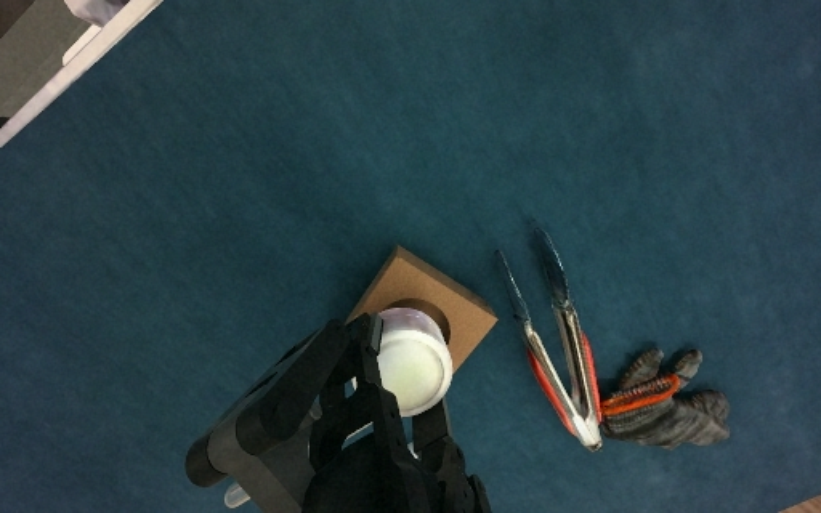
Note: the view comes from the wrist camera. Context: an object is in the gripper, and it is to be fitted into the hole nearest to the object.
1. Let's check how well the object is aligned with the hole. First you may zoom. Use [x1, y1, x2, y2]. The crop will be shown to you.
[360, 260, 560, 460]
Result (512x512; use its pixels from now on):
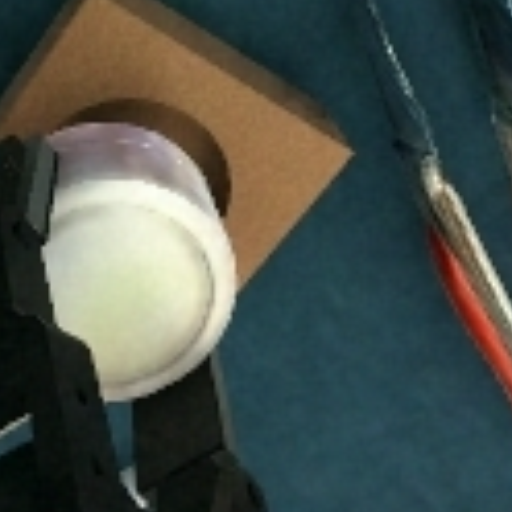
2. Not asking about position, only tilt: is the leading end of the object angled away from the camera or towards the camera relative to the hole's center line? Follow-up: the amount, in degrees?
2° away
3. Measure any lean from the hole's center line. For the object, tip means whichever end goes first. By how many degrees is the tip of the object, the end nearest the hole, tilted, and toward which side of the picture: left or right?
3° to the left
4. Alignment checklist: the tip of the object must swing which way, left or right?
right
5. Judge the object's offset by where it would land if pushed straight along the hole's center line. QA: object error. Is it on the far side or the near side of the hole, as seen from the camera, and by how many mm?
Near side, 3.2 mm
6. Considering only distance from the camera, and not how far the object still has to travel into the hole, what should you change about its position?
Move it farther from the camera
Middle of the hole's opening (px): (129, 191)
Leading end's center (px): (101, 222)
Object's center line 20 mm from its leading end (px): (106, 268)
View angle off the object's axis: 32°
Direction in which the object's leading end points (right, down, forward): [-0.09, -0.23, 0.97]
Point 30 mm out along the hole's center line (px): (132, 255)
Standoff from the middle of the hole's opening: 20.0 mm
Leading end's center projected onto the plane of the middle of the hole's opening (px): (102, 182)
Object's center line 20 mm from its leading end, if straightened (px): (101, 271)
